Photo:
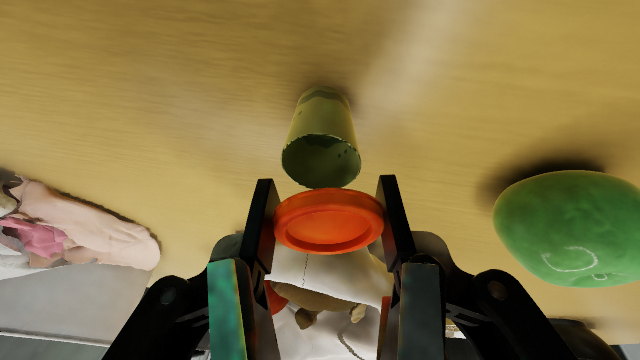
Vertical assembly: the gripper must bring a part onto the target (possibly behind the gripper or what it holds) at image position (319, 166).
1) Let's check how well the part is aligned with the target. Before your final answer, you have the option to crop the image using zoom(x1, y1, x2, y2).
zoom(250, 90, 420, 260)
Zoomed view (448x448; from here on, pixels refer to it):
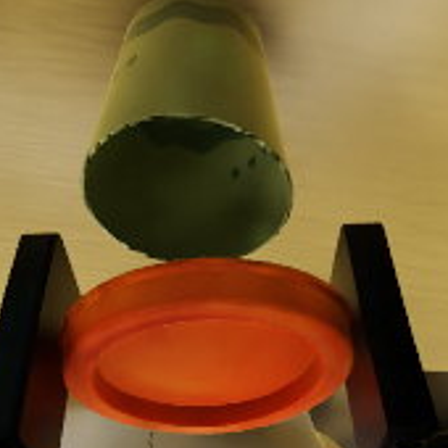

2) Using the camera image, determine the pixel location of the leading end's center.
(206, 341)

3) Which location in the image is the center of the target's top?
(184, 200)

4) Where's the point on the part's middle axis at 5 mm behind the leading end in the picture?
(207, 366)

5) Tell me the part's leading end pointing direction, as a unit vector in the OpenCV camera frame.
[-0.02, -0.77, 0.64]

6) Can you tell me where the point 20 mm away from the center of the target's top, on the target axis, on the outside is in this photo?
(171, 278)

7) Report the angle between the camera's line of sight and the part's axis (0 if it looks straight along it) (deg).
60.5 deg

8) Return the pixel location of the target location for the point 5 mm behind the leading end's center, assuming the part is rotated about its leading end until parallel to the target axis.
(203, 366)

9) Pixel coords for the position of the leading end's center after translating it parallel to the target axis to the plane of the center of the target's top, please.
(220, 213)

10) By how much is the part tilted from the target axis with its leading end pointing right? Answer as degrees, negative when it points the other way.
-7.9

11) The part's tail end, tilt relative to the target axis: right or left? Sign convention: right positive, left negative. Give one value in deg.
7.9

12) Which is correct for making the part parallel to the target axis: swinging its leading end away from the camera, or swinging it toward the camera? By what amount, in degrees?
Toward, 1.1 deg

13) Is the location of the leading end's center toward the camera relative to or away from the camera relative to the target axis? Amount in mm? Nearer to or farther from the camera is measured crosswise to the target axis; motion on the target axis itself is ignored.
Away, 2.3 mm

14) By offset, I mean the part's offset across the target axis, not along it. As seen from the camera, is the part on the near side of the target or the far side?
far
